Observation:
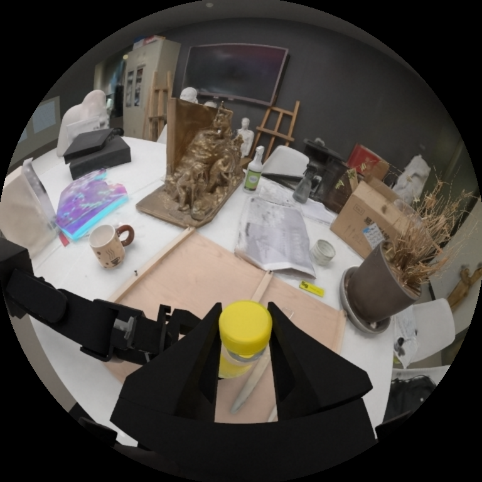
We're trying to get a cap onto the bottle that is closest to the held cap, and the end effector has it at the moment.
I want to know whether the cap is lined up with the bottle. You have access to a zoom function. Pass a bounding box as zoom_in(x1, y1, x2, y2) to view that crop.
zoom_in(190, 290, 290, 390)
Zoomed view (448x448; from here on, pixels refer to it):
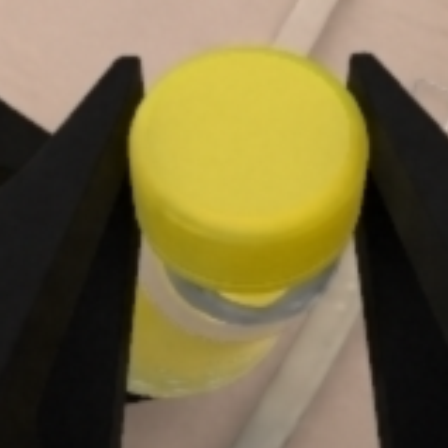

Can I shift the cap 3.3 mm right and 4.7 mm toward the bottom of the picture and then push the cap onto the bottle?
No. Tilt the cap's tail end 12° right and 16° toward the bottom of the picture, pivoting on its leading end. Then make that move, and slide it straight on.
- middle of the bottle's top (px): [259, 236]
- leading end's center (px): [247, 197]
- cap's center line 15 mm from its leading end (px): [248, 142]
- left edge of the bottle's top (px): [172, 232]
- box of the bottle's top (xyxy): [173, 157, 341, 317]
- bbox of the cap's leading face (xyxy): [136, 109, 359, 296]
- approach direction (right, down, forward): [-0.21, 0.67, 0.71]
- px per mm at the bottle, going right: 6.7
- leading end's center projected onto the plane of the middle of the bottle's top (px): [237, 205]
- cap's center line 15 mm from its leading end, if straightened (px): [276, 172]
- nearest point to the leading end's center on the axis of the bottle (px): [271, 229]
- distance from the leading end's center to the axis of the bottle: 5.7 mm
